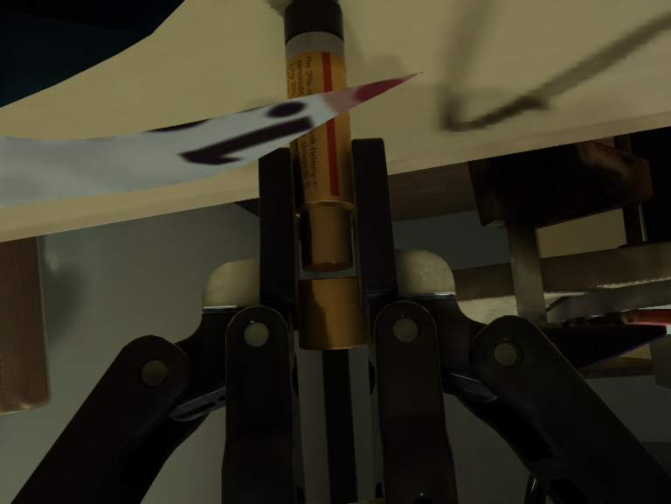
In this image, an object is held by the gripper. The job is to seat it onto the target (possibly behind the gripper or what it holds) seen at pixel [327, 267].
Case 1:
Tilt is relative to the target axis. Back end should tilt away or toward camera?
toward
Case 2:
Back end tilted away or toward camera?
away
